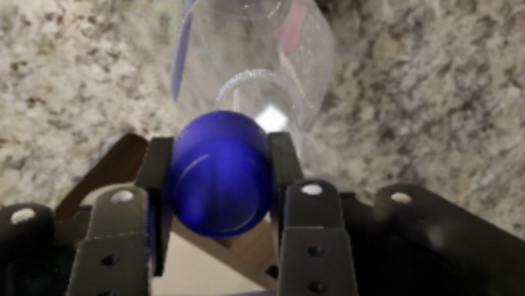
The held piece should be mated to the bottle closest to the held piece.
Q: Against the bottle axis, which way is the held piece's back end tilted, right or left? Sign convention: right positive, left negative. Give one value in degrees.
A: 1
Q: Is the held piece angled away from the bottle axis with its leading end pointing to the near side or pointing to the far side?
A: far side
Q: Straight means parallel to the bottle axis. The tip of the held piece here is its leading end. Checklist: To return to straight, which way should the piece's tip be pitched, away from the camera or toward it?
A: The tip should be pitched 6° toward the camera.
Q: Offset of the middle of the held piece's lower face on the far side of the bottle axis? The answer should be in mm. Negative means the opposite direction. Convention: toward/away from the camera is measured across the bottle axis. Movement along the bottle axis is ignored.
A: -0.9
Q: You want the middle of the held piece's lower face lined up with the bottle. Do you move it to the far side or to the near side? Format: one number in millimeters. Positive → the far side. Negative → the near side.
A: 0.9
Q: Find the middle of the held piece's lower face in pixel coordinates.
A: [222, 156]
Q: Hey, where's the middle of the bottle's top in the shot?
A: [262, 146]
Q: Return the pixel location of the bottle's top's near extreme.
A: [261, 111]
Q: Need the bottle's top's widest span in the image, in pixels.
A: 80
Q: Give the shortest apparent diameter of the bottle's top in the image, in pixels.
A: 68
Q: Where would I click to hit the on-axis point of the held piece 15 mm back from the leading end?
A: [222, 185]
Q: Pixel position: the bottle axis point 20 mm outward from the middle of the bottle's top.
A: [267, 190]
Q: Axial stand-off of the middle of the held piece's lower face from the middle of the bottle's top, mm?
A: 4.9 mm
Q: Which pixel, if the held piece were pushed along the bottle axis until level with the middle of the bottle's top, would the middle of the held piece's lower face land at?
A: [222, 147]
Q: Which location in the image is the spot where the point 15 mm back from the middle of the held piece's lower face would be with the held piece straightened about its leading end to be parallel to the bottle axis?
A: [221, 190]
